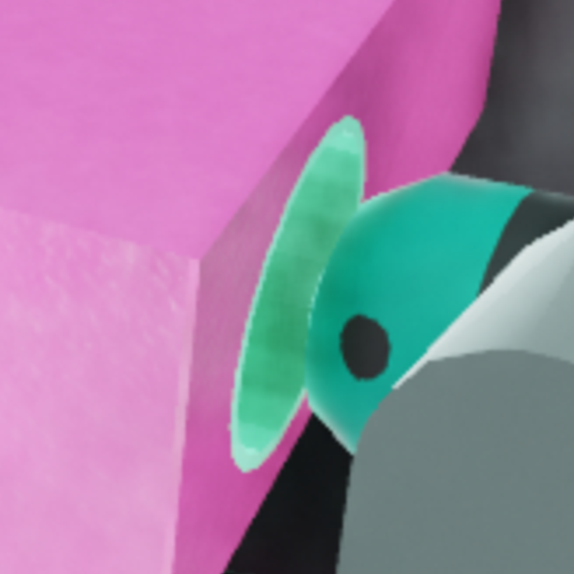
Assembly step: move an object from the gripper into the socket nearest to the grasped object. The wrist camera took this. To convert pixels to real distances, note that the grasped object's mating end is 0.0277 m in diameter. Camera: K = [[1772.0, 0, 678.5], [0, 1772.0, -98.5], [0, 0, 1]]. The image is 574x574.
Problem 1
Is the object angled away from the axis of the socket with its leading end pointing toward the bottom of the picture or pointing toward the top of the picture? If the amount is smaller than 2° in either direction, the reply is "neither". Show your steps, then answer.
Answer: Leading end at [330, 298]
10 mm back along its center line: [433, 324]
If it were straight, that would be at [435, 326]
The difference has a component of 1.6 px toward the top of the picture
At about 11.45 px/mm, that's 1.6 / 11.45 = 0.1 mm
Its tail end leans asin(0.1 / 10) = 1° that way, so its leading end points toward the bottom of the picture
=> neither
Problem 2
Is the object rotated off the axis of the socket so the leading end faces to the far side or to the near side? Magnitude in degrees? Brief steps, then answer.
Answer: If it were straight, the object would be seen about 78° from end-on
It's seen about 72° from end-on
Its tail end leans 78 - 72 = 6° to the near side, so its leading end points to the far side
=> Far side, 6°
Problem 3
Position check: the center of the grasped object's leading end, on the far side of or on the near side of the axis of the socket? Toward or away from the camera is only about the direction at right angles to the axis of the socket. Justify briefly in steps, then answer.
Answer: Leading end at [330, 298], socket at [303, 290]
Gap along the axis ≈ 2.1 mm
Pushed straight in, it lands at [309, 293]
Its miss has a component of 6.4 px to the far side
Scale that way ≈ 2.52 px/mm
Offset = 6.4 / 2.52 = 2.5 mm
=> Far side
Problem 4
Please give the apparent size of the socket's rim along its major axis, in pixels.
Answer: 334 px
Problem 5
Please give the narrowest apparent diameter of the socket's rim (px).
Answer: 75 px
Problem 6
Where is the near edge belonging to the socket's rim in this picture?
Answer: [263, 279]
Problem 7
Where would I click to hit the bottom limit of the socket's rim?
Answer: [252, 455]
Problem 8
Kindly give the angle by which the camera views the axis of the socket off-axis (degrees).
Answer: 77°
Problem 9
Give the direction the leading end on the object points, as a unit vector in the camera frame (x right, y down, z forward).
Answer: [-0.97, -0.19, 0.18]
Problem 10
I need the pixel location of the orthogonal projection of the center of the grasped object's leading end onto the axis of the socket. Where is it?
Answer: [325, 296]
